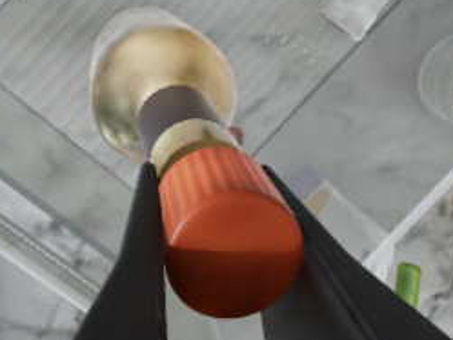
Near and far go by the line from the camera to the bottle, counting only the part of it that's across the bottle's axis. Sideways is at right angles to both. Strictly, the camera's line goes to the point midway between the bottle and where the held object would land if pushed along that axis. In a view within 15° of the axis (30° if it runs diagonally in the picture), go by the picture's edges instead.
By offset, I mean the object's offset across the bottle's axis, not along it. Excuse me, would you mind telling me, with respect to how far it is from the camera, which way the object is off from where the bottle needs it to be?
Too far from the camera
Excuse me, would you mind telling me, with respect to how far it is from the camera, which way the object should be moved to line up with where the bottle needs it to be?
Nearer the camera
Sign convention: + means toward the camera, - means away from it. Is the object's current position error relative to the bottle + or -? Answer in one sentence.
The error is -.
